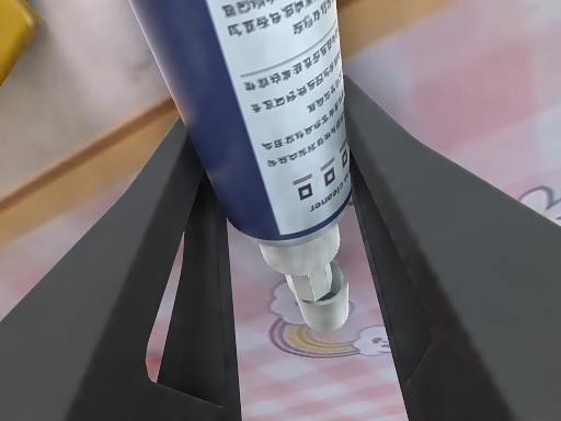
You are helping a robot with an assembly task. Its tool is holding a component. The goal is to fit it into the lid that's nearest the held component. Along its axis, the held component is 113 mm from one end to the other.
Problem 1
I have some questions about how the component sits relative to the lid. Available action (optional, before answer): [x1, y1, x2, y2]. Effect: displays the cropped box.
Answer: [200, 180, 380, 360]
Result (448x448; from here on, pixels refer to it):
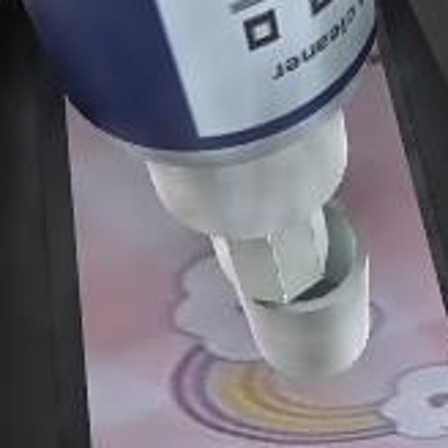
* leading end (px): [275, 255]
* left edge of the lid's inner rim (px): [238, 260]
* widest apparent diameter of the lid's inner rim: 118 px
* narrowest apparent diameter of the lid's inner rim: 102 px
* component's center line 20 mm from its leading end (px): [250, 161]
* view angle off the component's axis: 32.5 degrees
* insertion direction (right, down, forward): [0.17, 0.64, 0.75]
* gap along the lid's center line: 2.9 mm
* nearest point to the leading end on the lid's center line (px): [294, 237]
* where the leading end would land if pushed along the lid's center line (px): [277, 266]

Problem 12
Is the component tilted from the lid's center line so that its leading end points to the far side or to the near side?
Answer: near side

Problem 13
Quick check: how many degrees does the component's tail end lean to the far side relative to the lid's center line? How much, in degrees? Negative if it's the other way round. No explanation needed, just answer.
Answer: 1.7

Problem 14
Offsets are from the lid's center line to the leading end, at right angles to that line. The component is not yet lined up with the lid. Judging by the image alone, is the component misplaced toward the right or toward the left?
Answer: Toward the left

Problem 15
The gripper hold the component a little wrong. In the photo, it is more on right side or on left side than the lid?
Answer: Left side

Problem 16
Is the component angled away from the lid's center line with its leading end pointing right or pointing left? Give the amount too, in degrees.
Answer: right, 1.2 degrees

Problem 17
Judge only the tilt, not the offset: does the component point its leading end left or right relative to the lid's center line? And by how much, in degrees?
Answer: right, 1.2 degrees

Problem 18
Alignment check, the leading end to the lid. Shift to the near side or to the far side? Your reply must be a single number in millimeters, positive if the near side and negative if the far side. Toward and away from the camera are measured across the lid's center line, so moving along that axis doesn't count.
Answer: -2.0

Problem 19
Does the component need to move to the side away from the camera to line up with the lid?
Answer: Yes
